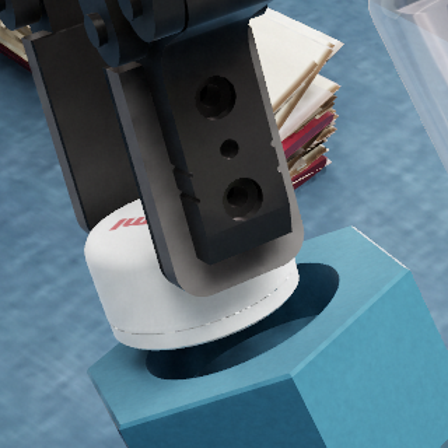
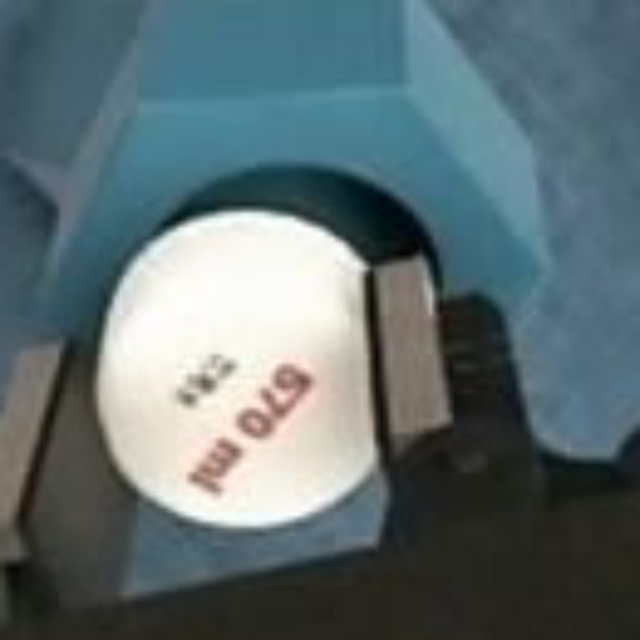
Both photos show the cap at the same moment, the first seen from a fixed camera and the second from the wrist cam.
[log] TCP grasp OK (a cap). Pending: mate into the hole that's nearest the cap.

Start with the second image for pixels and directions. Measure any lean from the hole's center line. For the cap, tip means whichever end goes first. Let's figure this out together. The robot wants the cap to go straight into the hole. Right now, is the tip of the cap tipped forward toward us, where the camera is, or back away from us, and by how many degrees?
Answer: Back away from us, 8 degrees.

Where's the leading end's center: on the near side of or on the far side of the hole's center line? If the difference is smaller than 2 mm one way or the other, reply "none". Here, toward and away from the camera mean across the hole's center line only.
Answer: far side

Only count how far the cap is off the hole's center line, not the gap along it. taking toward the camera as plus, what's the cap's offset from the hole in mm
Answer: -4.5 mm

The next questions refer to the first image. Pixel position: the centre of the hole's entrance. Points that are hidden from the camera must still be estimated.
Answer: (241, 319)

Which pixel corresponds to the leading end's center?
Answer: (206, 306)

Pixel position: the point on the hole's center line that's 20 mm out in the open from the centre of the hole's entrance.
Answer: (189, 214)

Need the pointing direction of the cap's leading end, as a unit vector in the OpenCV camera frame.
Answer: [0.28, 0.91, 0.32]

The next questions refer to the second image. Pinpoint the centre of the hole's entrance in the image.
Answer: (292, 288)

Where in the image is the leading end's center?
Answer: (249, 332)

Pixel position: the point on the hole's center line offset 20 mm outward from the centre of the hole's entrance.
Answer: (288, 402)

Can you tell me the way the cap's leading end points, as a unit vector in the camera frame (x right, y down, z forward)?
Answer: [0.01, -0.45, 0.89]

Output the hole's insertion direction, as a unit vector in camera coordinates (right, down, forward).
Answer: [0.02, -0.56, 0.83]

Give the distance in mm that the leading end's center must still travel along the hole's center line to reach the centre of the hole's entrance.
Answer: 3.0 mm

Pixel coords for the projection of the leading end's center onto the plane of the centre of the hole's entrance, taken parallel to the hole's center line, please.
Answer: (250, 316)

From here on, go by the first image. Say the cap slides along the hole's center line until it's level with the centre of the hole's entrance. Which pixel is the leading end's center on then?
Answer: (214, 321)

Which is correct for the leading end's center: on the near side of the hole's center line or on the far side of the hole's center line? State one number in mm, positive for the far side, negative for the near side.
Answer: 5.0

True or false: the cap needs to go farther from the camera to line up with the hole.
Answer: False
